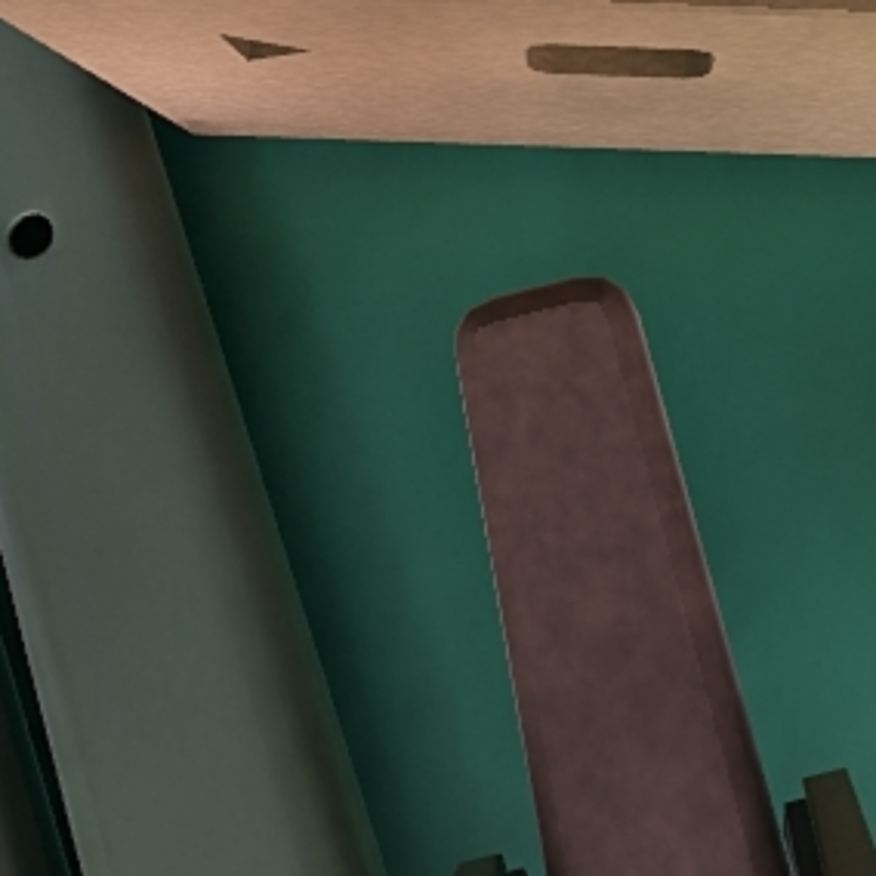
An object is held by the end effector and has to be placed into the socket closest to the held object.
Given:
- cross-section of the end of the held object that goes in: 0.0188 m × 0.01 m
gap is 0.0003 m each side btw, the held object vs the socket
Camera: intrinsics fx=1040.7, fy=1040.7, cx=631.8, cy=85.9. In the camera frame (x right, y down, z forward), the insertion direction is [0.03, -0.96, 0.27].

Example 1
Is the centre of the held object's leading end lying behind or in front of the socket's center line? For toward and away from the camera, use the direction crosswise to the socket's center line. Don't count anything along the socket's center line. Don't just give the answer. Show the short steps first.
Leading end at (537, 287), socket at (619, 62)
Gap along the axis ≈ 22.9 mm
Pushed straight in, it lands at (548, 71)
Its miss has a component of 12.2 px away from the viewer
Scale that way ≈ 2.67 px/mm
Offset = 12.2 / 2.67 = 4.6 mm
Answer: behind
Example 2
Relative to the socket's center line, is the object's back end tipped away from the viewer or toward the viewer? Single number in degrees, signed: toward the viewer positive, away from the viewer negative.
-1
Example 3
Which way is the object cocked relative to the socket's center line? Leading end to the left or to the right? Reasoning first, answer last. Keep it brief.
Leading end at (537, 287)
50 mm back along its center line: (657, 833)
If it were straight, that would be at (509, 858)
The difference has a component of 147.4 px to the right
At about 11.15 px/mm, that's 147.4 / 11.15 = 13.2 mm
Its back end leans asin(13.2 / 50) = 15° that way, so its leading end points to the left
Answer: left
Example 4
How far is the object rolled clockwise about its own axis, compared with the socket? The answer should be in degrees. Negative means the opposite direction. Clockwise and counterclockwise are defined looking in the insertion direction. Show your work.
Across its leading end, its midline runs from (464, 306) to (611, 268)
Matched to the socket, that would run from (462, 305) to (611, 269)
So it's rolled about 7° anticlockwise
Answer: -7
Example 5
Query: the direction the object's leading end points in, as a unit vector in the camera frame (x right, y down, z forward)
[-0.24, -0.94, 0.23]
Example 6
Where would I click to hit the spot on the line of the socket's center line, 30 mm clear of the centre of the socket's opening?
(610, 361)
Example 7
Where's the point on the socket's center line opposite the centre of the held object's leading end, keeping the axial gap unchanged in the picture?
(612, 286)
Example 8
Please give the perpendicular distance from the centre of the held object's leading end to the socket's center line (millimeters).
8.7
